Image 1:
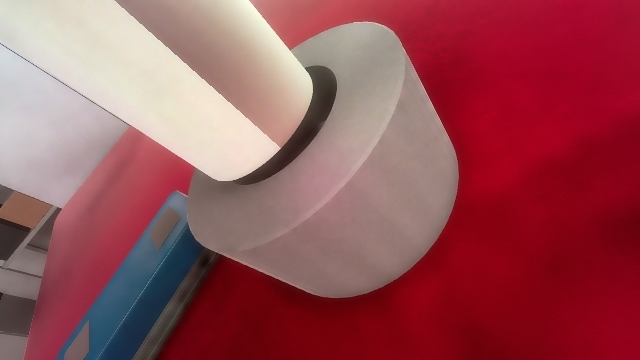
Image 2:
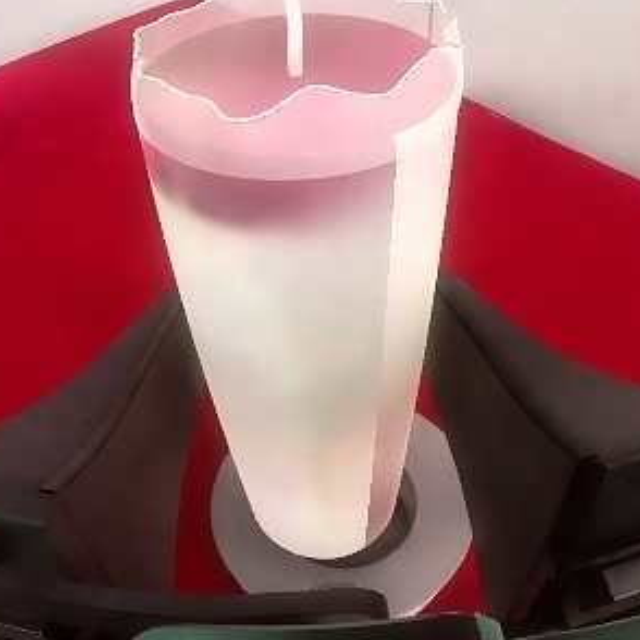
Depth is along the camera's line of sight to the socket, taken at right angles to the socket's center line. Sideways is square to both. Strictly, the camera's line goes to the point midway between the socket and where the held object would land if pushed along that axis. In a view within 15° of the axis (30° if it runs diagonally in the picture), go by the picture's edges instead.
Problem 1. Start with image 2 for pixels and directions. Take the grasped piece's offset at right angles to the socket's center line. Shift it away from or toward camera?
Toward

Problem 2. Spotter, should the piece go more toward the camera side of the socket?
Yes

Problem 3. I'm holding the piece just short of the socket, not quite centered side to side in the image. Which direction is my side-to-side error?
Leftward.

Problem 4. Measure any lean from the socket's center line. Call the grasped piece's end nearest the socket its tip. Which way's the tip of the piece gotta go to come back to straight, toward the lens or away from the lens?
Away

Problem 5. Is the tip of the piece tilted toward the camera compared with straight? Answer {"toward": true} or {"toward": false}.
{"toward": true}
